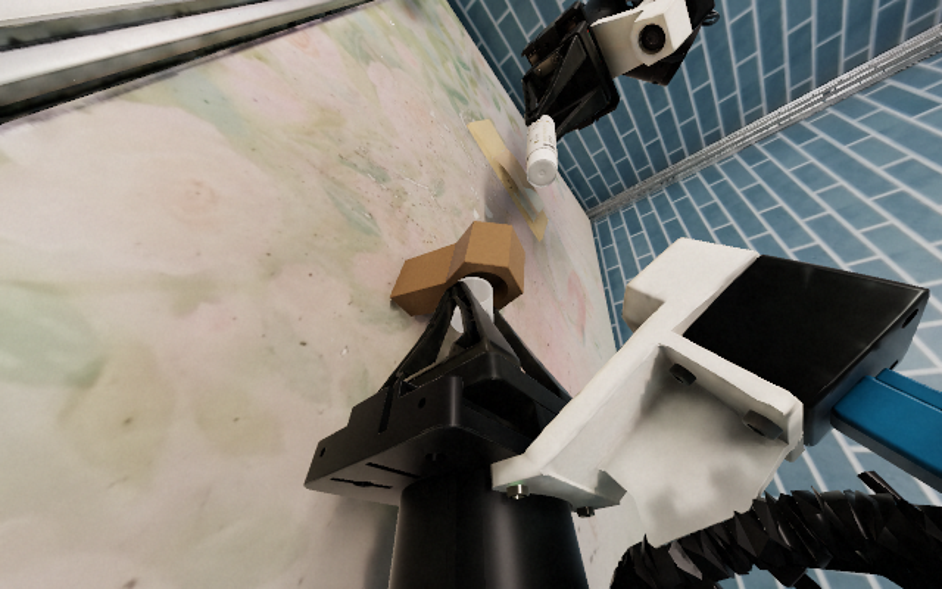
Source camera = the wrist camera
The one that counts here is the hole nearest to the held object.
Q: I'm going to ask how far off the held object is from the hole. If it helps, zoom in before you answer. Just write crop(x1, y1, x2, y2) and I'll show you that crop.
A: crop(400, 220, 550, 370)
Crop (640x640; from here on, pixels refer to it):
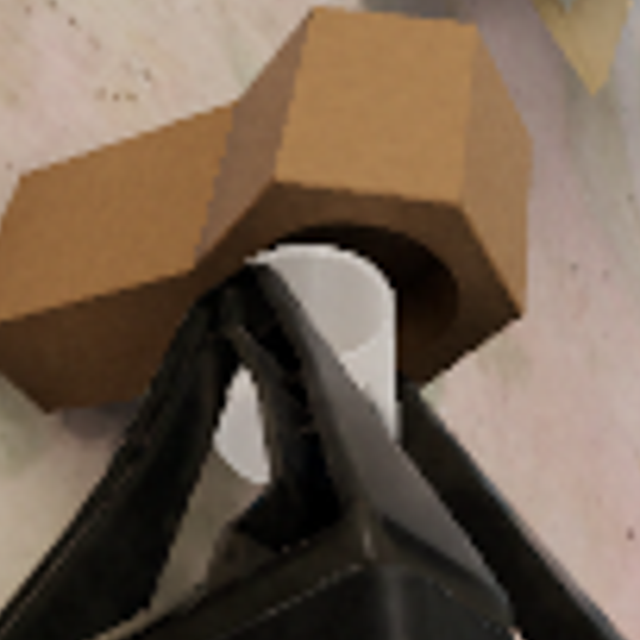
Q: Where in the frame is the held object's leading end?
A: [308, 307]
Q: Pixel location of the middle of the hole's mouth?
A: [355, 294]
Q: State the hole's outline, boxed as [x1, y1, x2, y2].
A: [253, 222, 459, 357]
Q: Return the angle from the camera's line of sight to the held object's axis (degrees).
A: 45°
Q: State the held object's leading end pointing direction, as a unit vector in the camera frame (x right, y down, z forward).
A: [0.02, -0.72, 0.70]
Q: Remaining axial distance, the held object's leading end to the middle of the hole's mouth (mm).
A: 2 mm
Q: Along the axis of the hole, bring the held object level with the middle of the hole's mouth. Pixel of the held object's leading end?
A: [310, 296]
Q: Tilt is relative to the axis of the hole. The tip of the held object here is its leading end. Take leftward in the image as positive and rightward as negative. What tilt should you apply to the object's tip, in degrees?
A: -7°
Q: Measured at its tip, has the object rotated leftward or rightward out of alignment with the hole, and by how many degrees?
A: Leftward, 7°
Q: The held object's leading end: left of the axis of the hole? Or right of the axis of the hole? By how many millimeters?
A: left, 7 mm
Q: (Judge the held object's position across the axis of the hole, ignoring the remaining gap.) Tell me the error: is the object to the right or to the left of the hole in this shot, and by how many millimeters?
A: To the left, 7 millimeters
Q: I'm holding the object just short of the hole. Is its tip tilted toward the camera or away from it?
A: Away from the camera.
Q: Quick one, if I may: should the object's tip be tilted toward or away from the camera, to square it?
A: Toward
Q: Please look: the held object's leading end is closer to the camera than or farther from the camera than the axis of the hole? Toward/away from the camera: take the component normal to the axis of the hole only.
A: farther
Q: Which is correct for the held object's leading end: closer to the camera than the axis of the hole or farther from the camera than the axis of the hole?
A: farther
